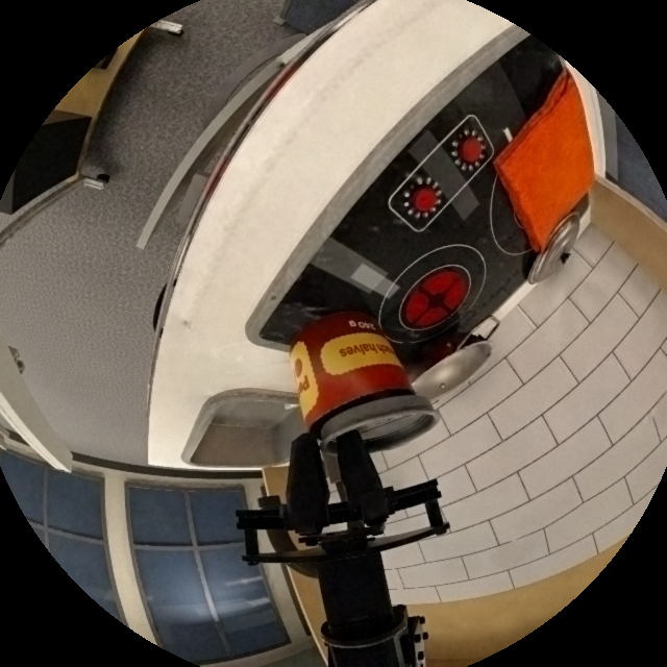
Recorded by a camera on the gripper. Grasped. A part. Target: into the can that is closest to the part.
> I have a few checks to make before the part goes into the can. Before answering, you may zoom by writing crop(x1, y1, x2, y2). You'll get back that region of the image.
crop(240, 290, 480, 530)
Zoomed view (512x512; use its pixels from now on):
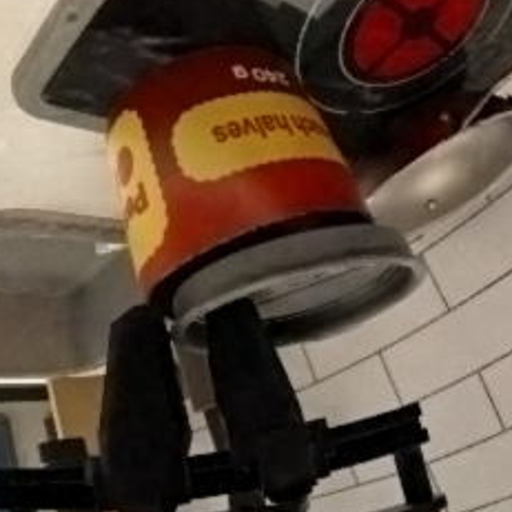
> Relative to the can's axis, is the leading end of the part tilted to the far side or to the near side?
Far side
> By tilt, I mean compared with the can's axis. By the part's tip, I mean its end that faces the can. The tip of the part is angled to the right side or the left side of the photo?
It is angled to the right side.
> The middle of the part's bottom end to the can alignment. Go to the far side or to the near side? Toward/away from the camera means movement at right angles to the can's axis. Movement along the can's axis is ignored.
Far side
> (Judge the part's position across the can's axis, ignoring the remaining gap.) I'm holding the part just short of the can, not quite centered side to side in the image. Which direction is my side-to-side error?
Rightward.
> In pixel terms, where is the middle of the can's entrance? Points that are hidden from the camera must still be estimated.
(264, 273)
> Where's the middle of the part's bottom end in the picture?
(292, 279)
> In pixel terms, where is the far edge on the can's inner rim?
(276, 299)
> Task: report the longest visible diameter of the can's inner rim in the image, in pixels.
238 px
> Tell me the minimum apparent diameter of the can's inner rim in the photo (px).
73 px
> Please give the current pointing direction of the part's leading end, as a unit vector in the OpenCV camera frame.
[-0.16, -0.74, 0.65]
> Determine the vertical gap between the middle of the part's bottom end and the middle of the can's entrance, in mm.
5.4 mm
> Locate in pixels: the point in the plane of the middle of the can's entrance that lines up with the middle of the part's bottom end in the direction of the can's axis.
(285, 261)
